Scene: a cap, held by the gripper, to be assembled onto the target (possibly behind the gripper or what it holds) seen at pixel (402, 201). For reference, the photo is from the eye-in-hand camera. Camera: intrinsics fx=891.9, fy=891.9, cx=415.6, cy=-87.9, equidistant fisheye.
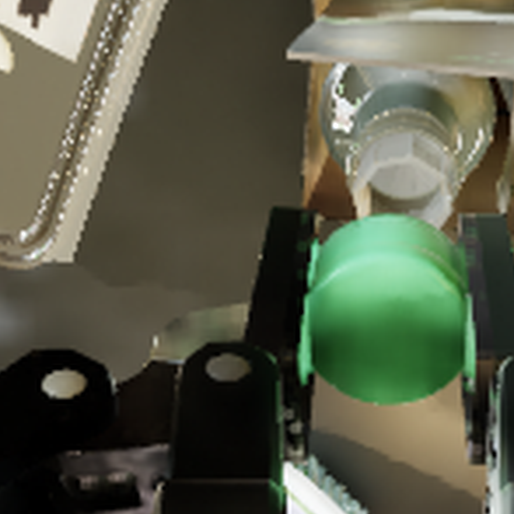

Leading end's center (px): (389,284)
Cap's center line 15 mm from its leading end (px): (388,324)
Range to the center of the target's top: 18.2 cm
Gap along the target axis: 38.4 mm
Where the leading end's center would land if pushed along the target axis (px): (395,201)
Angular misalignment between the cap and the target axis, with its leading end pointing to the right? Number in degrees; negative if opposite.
-1
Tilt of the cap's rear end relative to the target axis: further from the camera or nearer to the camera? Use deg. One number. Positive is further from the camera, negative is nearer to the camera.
-3
